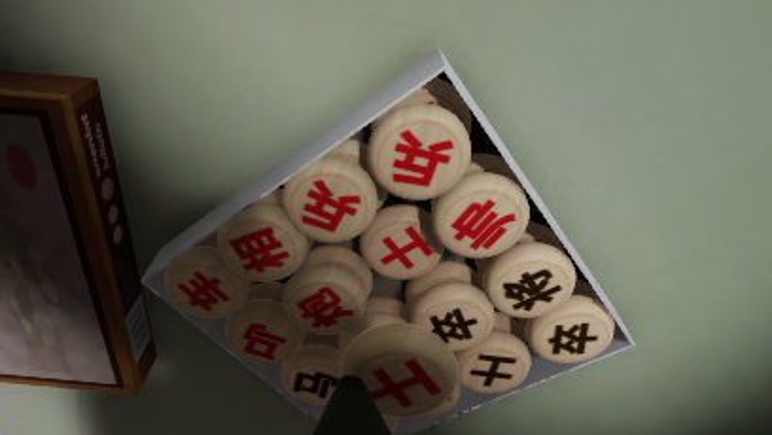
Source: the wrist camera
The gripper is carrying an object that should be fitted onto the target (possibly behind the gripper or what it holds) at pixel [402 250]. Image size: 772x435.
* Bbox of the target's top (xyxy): [361, 217, 443, 281]
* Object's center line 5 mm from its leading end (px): x=398, y=374
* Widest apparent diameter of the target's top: 82 px
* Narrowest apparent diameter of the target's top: 64 px
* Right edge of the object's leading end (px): x=452, y=357
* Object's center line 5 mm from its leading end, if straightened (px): x=399, y=374
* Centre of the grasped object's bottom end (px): x=398, y=357
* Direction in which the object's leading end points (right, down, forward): [0.08, -0.51, 0.86]
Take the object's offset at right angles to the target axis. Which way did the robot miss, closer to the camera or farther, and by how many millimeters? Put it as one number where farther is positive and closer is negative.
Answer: +1.5 mm
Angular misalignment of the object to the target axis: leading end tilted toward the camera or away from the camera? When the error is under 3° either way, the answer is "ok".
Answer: ok
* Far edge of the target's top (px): x=403, y=281
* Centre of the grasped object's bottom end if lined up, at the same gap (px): x=408, y=353
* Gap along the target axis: 39.6 mm
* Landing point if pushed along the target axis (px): x=394, y=254
